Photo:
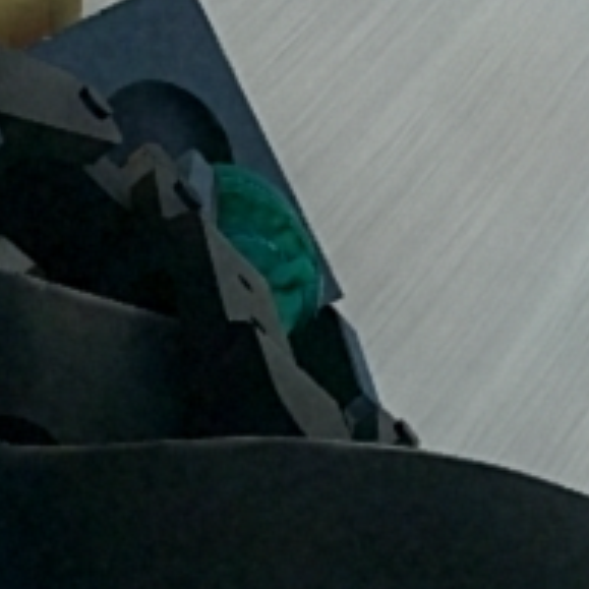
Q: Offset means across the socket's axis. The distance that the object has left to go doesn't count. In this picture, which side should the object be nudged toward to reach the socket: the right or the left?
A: It should be nudged toward the left.
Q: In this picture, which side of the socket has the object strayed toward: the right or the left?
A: It has strayed toward the right.
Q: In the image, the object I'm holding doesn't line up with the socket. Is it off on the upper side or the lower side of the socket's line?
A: lower
